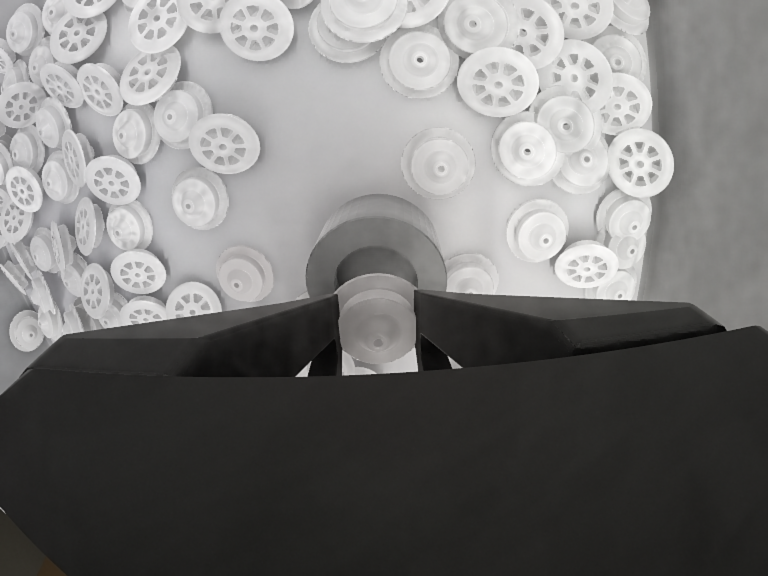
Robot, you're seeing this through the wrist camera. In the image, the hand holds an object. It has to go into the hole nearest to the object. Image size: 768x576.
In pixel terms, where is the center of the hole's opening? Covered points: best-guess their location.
(375, 284)
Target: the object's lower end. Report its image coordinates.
(377, 317)
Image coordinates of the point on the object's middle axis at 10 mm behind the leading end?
(378, 339)
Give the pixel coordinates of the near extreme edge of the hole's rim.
(379, 245)
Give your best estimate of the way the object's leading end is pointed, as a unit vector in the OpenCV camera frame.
[-0.03, -0.48, 0.88]
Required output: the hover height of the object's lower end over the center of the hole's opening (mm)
30
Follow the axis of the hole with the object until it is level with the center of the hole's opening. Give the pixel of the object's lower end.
(381, 269)
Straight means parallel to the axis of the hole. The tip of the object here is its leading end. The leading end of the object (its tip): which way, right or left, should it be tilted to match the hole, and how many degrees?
Right, 3°
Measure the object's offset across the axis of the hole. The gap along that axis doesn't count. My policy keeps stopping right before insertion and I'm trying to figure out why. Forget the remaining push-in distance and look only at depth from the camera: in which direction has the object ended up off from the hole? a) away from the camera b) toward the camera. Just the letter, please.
b
